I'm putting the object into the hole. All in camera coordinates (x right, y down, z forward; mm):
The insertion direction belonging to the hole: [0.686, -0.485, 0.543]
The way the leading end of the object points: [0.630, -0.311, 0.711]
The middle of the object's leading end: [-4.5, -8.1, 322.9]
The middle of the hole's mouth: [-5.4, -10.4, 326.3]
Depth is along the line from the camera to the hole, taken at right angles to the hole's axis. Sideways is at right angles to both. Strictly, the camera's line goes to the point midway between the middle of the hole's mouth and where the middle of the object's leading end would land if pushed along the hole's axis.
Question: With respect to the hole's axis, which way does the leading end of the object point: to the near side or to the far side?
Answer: Far side
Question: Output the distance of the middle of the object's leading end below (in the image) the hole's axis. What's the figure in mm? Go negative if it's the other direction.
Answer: 2.2
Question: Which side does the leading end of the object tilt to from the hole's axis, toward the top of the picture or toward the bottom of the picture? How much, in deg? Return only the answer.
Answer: Down, 7°
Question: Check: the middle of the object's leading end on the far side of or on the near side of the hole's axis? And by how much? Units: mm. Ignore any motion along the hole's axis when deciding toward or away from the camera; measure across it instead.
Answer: Near side, 2.7 mm
